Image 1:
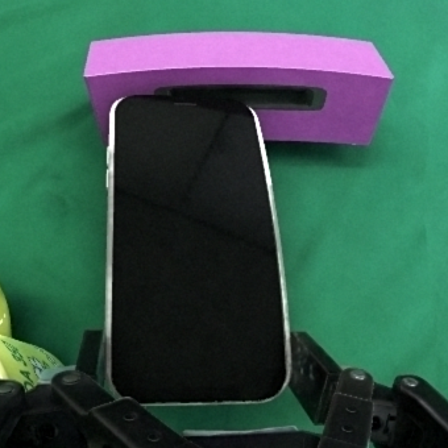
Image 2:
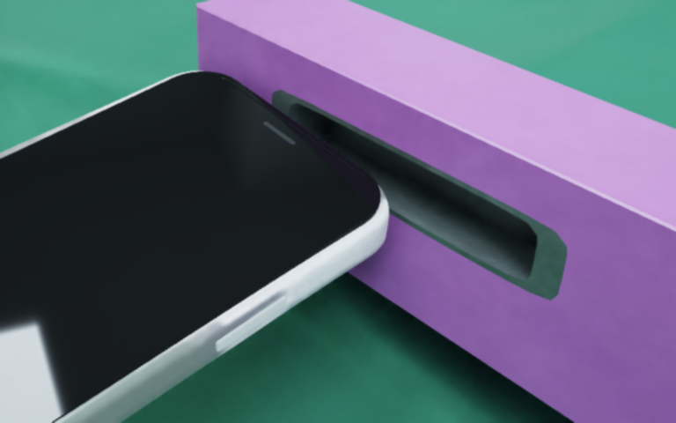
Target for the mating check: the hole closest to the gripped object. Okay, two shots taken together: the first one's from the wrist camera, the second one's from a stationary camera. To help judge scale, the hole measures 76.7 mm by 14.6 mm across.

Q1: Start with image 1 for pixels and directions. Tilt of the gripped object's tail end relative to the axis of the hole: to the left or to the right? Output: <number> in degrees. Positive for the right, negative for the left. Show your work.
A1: Leading end at (183, 101)
50 mm back along its center line: (189, 180)
If it were straight, that would be at (187, 170)
The difference has a component of 0.3 px to the right
At about 2.22 px/mm, that's 0.3 / 2.22 = 0.1 mm
Its tail end leans asin(0.1 / 50) = 0° that way
Answer: 0

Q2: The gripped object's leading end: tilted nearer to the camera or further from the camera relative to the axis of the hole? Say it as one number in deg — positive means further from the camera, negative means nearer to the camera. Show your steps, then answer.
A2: Leading end at (183, 101)
50 mm back along its center line: (189, 180)
If it were straight, that would be at (187, 170)
The difference has a component of 10.9 px further from the camera
At about 1.48 px/mm, that's 10.9 / 1.48 = 7.4 mm
Its tail end leans asin(7.4 / 50) = 9° that way, so its leading end points nearer to the camera
Answer: -9

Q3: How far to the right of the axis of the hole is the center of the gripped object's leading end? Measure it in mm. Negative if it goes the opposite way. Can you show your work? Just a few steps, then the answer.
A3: Leading end at (183, 101), hole at (242, 97)
Gap along the axis ≈ 2.0 mm
Pushed straight in, it lands at (183, 99)
Its miss has a component of 58.8 px to the left
Scale that way ≈ 1.92 px/mm
Offset = 58.8 / 1.92 = 30.6 mm
Answer: -30.6

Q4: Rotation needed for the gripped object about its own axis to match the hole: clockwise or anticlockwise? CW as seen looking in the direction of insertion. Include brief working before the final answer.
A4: Across its leading end, its midline runs from (126, 100) to (238, 105)
Matched to the hole, that would run from (127, 105) to (239, 99)
So it's rolled about 9° clockwise
Answer: Anticlockwise
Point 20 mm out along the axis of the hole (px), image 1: (247, 121)
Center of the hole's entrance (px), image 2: (397, 184)
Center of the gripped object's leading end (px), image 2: (302, 139)
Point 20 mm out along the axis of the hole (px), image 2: (331, 212)
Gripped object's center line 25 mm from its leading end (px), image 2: (221, 183)
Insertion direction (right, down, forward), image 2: [0.74, -0.32, 0.59]
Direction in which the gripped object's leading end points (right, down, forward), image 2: [0.73, -0.45, 0.52]
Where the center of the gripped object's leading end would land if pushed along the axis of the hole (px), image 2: (308, 137)

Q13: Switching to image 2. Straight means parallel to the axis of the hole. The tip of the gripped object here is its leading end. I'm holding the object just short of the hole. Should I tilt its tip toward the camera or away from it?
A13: Away from the camera.

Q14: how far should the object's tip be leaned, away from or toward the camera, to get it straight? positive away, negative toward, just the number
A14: +4°

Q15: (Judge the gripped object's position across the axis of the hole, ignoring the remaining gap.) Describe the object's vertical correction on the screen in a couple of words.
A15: Move it down
